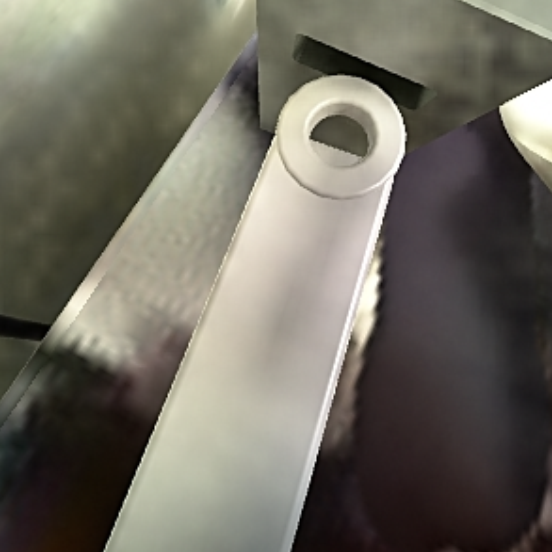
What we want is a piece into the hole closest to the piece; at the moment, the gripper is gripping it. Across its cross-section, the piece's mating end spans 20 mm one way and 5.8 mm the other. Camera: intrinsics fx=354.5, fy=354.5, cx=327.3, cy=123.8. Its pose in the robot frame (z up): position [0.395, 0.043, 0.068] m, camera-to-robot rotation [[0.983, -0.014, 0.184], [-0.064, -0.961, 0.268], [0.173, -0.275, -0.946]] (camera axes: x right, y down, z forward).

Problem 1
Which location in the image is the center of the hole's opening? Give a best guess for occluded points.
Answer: (361, 75)

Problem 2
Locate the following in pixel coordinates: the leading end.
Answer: (359, 83)

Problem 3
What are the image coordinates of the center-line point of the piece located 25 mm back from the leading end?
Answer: (307, 231)

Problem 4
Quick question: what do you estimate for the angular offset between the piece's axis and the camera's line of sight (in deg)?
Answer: 63.4

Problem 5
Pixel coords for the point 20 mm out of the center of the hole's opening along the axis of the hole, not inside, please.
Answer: (317, 191)

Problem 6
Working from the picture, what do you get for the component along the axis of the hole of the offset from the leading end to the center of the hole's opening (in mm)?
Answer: 0.5

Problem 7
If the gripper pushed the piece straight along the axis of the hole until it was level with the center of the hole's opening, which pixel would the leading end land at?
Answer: (360, 81)

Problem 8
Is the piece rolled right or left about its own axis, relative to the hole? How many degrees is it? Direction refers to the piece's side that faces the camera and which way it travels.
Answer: 7.9° left

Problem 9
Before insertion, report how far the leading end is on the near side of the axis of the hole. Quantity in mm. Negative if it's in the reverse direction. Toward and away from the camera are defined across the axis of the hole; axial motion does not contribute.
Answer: -2.2

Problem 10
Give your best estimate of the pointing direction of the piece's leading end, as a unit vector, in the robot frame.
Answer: [0.39, 0.92, 0.00]

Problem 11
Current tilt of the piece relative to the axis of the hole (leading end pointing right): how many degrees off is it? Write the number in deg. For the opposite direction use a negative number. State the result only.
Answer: -1.0

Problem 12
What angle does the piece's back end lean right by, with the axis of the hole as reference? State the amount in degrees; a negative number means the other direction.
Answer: 1.0

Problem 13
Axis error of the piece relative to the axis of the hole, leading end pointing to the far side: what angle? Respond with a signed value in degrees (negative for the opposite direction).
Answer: 0.1

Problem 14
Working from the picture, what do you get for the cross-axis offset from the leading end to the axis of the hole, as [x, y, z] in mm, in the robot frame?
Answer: [-0.4, 0.2, 2.2]

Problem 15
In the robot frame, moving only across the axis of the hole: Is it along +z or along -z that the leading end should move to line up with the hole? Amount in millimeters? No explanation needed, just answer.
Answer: 2.2 mm +z

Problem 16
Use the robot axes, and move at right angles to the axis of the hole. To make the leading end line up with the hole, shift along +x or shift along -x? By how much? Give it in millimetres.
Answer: 0.4 mm -x

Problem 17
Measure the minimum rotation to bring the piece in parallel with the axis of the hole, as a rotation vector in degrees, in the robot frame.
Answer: [0, 0, -1]
